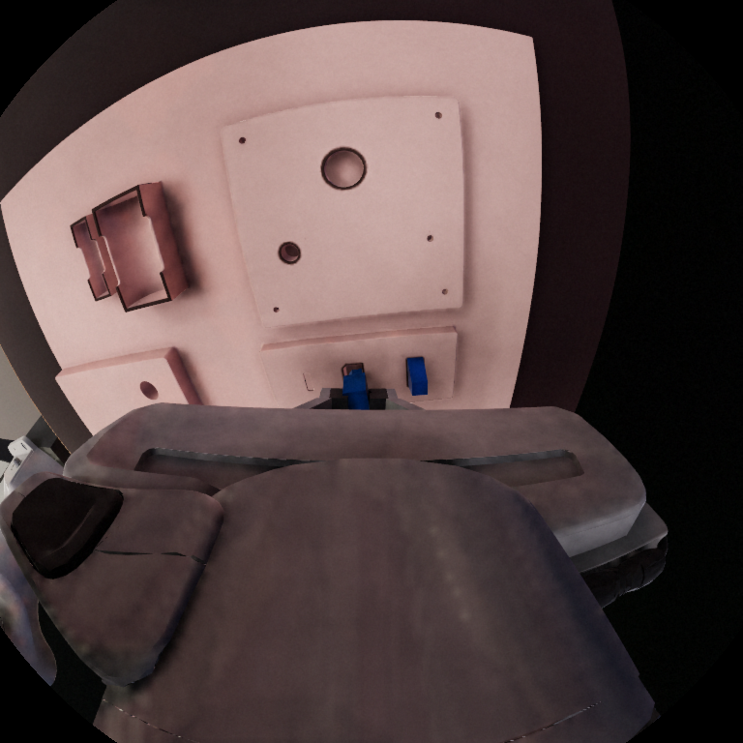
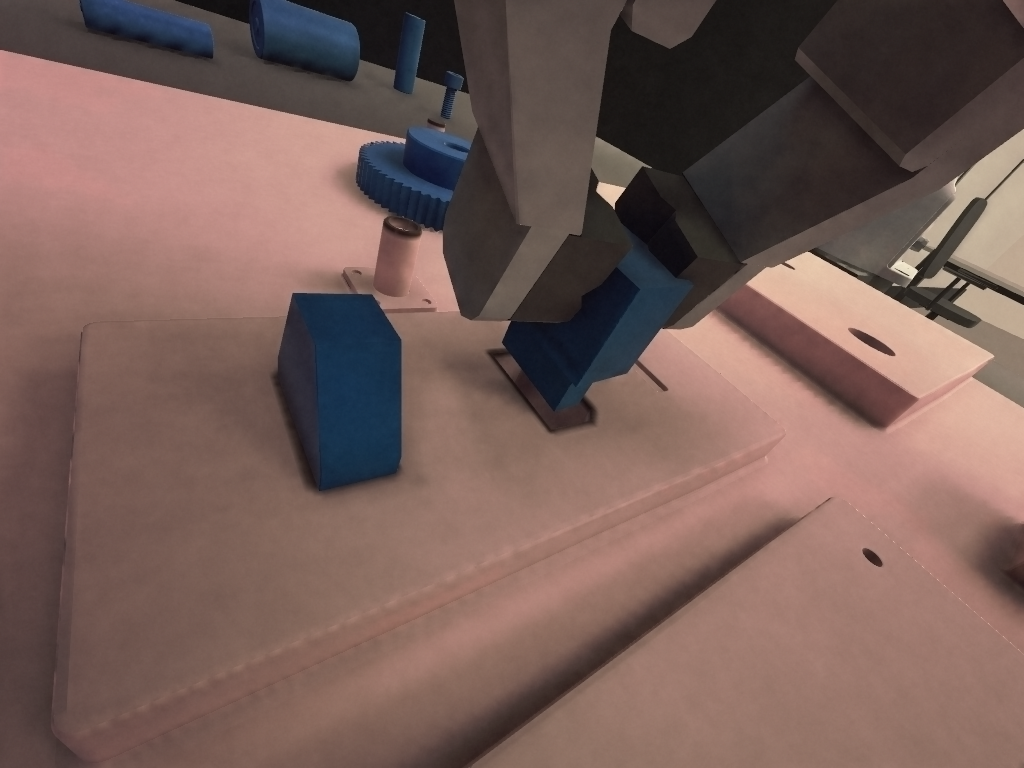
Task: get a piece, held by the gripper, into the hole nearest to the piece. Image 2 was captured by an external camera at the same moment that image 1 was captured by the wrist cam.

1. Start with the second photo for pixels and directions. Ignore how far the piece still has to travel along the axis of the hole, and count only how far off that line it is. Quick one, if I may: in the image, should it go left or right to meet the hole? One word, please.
right
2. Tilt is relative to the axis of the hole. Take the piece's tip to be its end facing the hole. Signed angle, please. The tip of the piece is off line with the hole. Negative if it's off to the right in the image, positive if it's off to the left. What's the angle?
3.4°
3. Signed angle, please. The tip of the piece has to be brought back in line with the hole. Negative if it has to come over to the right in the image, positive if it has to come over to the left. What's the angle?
-3.4°
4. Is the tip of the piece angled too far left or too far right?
Too far left
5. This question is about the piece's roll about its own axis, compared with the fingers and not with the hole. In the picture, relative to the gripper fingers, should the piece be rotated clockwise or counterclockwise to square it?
It should be rotated clockwise.
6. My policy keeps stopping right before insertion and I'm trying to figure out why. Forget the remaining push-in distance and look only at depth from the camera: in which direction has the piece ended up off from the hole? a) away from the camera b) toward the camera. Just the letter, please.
b
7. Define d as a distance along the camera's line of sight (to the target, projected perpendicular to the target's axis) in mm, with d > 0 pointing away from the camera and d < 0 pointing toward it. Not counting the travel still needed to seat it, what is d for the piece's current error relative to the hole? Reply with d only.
-2
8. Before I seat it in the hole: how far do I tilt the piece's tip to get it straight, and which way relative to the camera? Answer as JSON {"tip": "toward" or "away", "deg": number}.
{"tip": "toward", "deg": 4.6}
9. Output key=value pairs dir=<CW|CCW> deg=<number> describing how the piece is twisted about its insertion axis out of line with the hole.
dir=CCW deg=3.1
